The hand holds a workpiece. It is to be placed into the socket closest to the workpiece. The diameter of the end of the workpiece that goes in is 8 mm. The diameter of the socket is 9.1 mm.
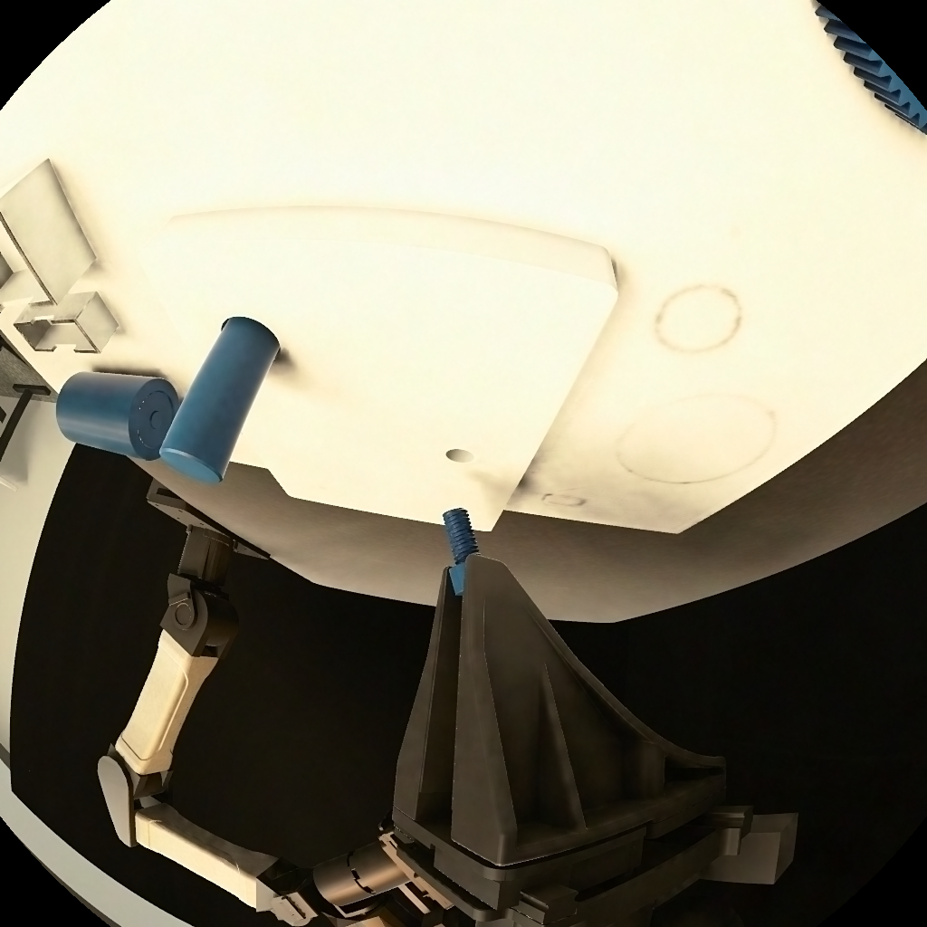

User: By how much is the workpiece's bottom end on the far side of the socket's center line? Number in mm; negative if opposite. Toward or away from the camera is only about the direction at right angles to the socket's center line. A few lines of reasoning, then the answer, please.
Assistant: Leading end at (454, 512), socket at (459, 456)
Gap along the axis ≈ 18.0 mm
Pushed straight in, it lands at (462, 461)
Its miss has a component of 4.8 px away from the camera
Scale that way ≈ 1.39 px/mm
Offset = 4.8 / 1.39 = 3.5 mm
=> 3.5
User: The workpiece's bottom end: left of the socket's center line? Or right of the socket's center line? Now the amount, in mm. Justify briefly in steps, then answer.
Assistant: Leading end at (454, 512), socket at (459, 456)
Gap along the axis ≈ 18.0 mm
Pushed straight in, it lands at (462, 461)
Its miss has a component of 3.2 px right
Scale that way ≈ 3.05 px/mm
Offset = 3.2 / 3.05 = 1.0 mm
=> 1.0 mm right
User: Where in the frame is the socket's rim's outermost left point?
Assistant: (445, 454)
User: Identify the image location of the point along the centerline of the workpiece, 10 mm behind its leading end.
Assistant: (463, 542)
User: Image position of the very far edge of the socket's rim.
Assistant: (459, 462)
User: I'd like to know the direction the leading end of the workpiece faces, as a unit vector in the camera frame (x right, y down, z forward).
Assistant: [-0.26, -0.87, 0.42]
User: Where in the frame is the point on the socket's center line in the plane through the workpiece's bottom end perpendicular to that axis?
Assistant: (452, 508)
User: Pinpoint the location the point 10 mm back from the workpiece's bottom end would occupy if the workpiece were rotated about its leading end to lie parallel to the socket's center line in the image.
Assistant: (450, 543)
